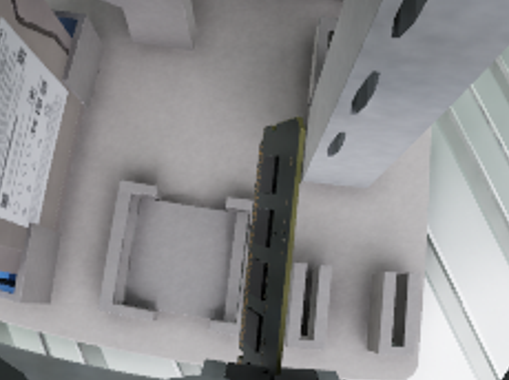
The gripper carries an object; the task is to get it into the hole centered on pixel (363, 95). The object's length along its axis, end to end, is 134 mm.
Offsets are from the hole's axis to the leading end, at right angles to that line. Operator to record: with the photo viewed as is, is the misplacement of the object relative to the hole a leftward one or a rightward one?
Leftward

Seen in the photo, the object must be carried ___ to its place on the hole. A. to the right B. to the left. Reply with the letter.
A

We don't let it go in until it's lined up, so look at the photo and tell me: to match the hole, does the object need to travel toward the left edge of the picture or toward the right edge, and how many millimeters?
Toward the right edge, 20 mm

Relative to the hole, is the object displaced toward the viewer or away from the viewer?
Toward the viewer

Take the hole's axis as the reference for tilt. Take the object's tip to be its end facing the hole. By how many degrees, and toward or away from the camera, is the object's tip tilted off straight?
9 degrees, toward the camera.

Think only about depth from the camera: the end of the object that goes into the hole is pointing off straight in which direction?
Toward the camera

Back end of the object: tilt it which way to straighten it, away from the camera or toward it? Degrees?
Toward the camera, 9°
